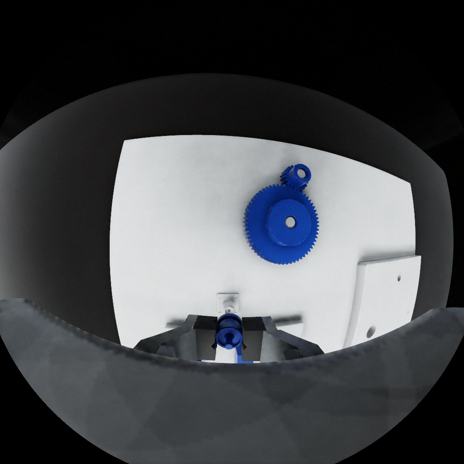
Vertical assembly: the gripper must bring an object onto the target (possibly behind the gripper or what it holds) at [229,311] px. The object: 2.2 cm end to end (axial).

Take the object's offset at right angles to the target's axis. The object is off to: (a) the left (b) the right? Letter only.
a

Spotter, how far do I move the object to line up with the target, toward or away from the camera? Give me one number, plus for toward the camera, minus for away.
-4.0 mm

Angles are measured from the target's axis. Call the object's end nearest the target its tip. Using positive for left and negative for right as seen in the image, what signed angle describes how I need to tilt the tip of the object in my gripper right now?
6°

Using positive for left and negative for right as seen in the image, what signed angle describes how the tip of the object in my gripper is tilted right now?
-6°
